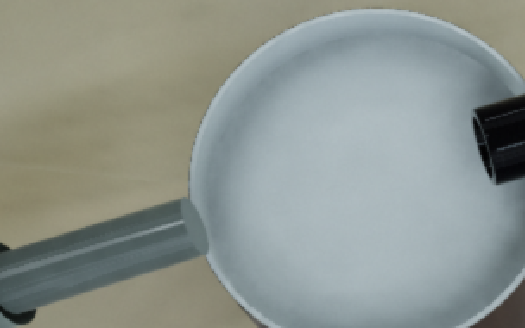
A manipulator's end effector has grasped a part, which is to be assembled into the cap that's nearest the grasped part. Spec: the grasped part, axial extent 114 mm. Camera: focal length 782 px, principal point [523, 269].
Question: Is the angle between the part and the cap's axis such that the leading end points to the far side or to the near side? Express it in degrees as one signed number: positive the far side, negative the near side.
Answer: -3
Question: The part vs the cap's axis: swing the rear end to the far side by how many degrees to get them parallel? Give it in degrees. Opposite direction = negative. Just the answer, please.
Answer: -3
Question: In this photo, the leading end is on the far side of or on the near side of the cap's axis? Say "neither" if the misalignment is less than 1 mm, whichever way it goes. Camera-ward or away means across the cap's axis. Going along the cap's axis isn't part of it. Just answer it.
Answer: Near side
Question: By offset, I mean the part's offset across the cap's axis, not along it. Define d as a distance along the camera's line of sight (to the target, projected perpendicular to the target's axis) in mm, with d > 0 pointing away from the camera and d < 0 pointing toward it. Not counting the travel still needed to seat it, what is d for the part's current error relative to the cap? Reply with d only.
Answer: -7.0
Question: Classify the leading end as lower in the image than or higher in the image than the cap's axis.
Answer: Higher
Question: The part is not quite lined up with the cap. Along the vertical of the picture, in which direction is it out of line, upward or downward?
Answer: Upward
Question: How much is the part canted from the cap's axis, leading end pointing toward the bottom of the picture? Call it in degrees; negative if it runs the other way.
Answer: -1
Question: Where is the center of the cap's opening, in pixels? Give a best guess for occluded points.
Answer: [483, 148]
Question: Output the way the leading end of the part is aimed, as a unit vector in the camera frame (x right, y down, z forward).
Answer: [0.95, -0.31, 0.08]
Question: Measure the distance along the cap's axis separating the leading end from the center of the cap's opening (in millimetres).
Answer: 44.5
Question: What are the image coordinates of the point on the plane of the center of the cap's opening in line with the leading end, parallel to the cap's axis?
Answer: [486, 140]
